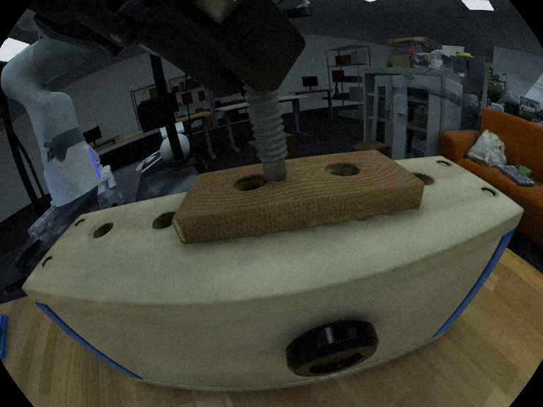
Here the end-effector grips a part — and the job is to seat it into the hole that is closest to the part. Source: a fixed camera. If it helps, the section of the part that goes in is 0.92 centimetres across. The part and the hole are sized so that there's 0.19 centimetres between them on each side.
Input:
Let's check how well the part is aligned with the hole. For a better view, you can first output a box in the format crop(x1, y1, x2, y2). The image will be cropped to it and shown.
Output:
crop(190, 60, 350, 220)
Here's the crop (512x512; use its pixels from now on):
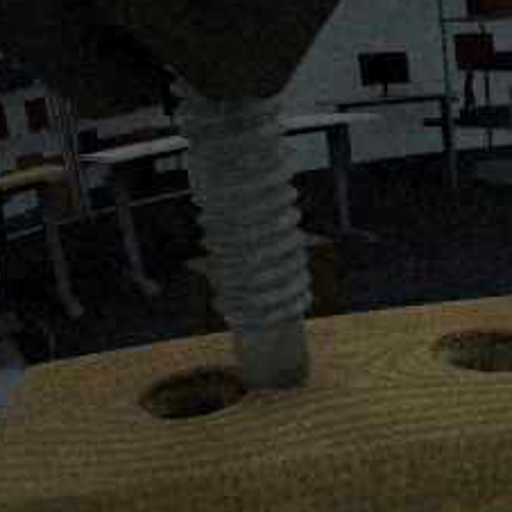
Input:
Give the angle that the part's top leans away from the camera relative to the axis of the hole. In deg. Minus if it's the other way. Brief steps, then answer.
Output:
If it were straight, the part would be seen about 67° from end-on
It's seen about 64° from end-on
Its top leans 67 - 64 = 3° toward the camera, so its bottom points away from the camera
Answer: -3
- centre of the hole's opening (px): [194, 390]
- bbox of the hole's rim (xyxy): [140, 368, 249, 417]
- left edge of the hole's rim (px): [139, 400]
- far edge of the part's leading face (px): [271, 360]
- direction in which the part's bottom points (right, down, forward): [0.16, 0.83, 0.54]
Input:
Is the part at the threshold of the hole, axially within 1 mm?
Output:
yes
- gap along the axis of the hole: 0.4 mm
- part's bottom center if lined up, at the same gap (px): [193, 387]
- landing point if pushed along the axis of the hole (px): [276, 377]
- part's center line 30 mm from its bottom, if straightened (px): [238, 116]
